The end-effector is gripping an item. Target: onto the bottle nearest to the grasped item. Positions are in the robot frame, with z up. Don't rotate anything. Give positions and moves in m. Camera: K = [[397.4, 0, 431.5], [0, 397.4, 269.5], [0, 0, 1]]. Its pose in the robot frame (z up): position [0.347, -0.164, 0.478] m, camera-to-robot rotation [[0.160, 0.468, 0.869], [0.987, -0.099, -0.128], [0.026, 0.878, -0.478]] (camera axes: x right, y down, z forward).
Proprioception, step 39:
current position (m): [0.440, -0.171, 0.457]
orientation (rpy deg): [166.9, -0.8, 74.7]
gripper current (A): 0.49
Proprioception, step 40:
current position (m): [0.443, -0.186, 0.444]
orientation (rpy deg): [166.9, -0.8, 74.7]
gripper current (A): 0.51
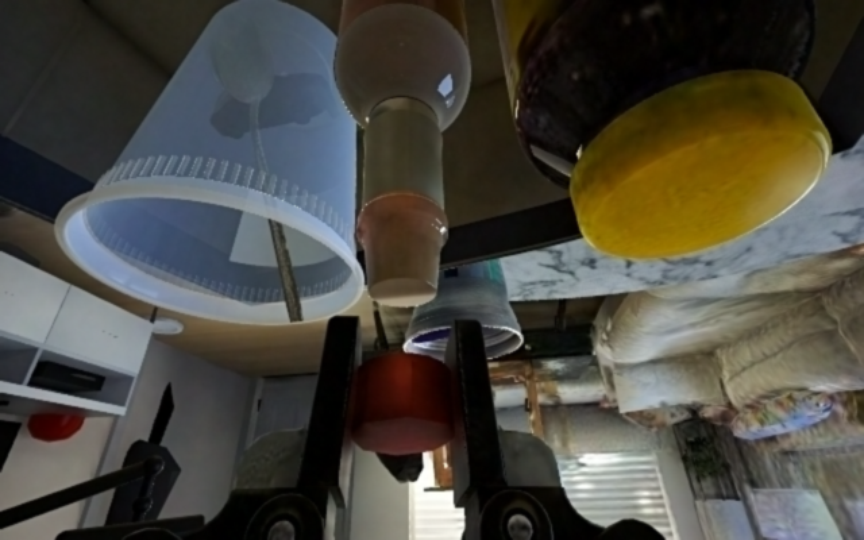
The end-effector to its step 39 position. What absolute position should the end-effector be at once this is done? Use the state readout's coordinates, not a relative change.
[0.440, -0.171, 0.457]
